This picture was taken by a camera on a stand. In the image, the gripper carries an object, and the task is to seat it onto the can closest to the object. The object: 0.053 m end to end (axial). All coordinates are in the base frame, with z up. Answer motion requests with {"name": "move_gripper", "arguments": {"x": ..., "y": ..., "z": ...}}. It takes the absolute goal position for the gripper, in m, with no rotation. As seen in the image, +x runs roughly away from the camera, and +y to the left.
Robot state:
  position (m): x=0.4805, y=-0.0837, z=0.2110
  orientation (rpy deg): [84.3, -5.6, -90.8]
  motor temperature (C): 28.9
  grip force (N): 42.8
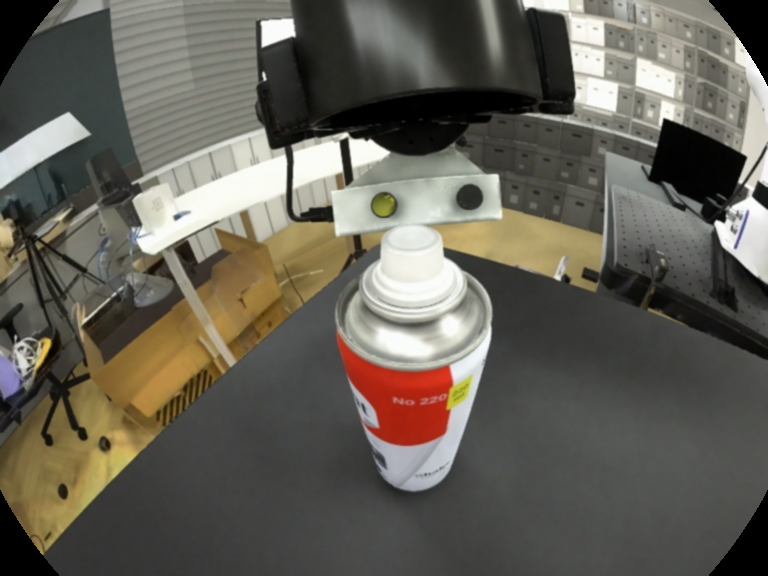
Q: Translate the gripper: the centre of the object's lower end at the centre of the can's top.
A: {"name": "move_gripper", "arguments": {"x": 0.4797, "y": -0.0790, "z": 0.1779}}
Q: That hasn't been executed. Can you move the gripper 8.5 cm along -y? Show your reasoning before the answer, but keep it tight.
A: Now at x=0.4805, y=-0.0837, z=0.2110
Move by x=0.0000, y=-0.0850, z=0.0000
x: 0.4805 + 0.0000 = 0.4805
y: -0.0837 - 0.0850 = -0.1687
z: 0.2110 + 0.0000 = 0.2110
So: {"name": "move_gripper", "arguments": {"x": 0.4805, "y": -0.1687, "z": 0.2110}}
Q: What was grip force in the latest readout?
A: 42.8 N
